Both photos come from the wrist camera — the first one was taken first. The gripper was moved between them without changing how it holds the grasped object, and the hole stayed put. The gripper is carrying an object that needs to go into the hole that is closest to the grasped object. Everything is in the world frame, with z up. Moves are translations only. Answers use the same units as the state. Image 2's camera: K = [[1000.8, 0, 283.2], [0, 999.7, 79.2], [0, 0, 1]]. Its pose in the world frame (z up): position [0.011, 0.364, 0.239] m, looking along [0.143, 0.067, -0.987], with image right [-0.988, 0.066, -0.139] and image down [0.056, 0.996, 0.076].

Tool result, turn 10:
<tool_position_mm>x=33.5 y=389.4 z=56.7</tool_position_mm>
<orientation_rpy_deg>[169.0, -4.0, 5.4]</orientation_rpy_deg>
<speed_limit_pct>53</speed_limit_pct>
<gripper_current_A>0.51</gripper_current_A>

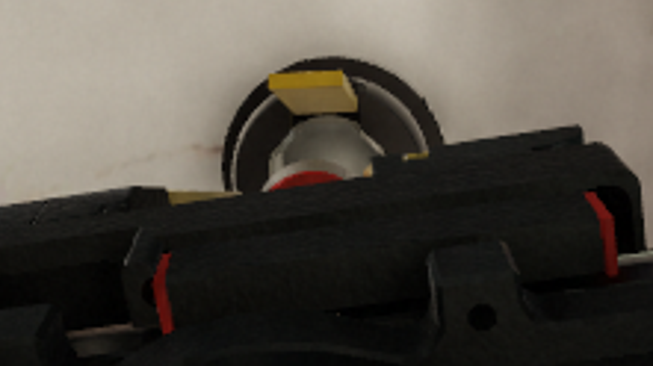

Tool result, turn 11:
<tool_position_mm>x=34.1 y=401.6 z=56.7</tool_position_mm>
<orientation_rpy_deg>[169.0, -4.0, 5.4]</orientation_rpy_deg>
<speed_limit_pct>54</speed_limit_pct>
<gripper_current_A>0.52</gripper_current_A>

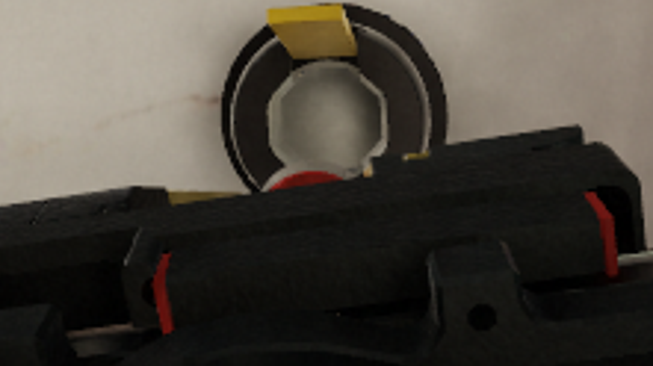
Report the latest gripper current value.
0.52 A
